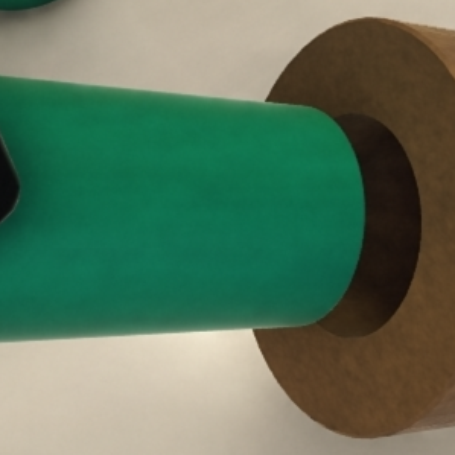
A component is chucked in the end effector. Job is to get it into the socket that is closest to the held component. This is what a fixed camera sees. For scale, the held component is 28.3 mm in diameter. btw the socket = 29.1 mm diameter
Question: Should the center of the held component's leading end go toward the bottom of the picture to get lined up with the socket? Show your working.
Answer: Leading end at [298, 215], socket at [347, 224]
Gap along the axis ≈ 5.6 mm
Pushed straight in, it lands at [333, 216]
Its miss has a component of 8.7 px toward the top of the picture
Scale that way ≈ 7.64 px/mm
Offset = 8.7 / 7.64 = 1.1 mm
=> Yes
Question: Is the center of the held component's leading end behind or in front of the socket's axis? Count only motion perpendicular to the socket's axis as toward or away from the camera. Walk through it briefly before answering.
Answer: Leading end at [298, 215], socket at [347, 224]
Gap along the axis ≈ 5.6 mm
Pushed straight in, it lands at [333, 216]
Its miss has a component of 14.3 px away from the viewer
Scale that way ≈ 4.63 px/mm
Offset = 14.3 / 4.63 = 3.1 mm
=> Behind
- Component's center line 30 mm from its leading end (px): [77, 210]
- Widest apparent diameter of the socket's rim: 225 px
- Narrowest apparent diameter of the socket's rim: 137 px
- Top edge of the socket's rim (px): [349, 113]
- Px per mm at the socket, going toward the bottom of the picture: 7.7
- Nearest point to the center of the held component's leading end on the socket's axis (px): [312, 224]
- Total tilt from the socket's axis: 0°
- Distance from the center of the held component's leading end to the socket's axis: 3.3 mm
